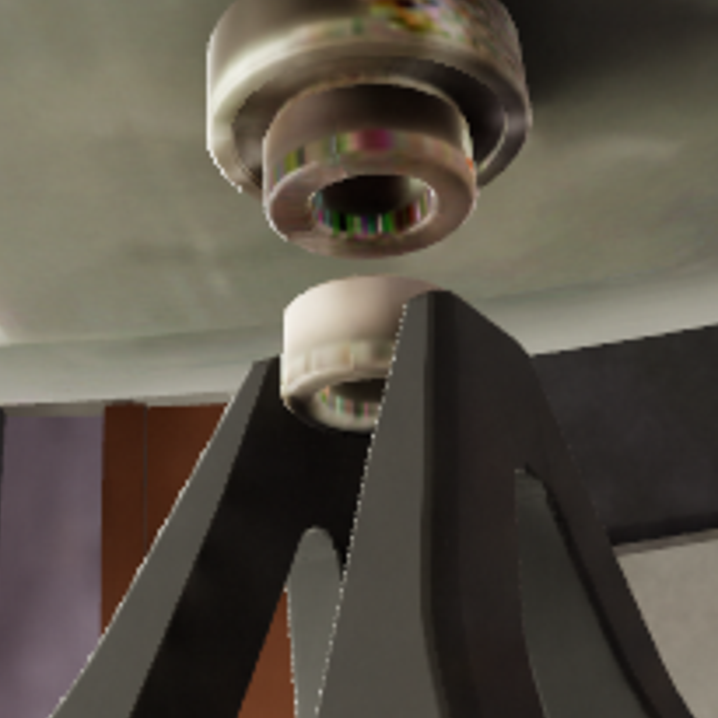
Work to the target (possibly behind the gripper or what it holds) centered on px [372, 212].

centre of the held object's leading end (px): (377, 313)
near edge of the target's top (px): (367, 153)
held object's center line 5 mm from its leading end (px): (378, 364)
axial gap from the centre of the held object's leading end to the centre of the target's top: 9 mm
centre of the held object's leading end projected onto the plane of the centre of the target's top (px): (370, 228)
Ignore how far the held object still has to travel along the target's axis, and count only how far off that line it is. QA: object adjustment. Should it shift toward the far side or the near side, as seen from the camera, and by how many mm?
Near side, 3 mm
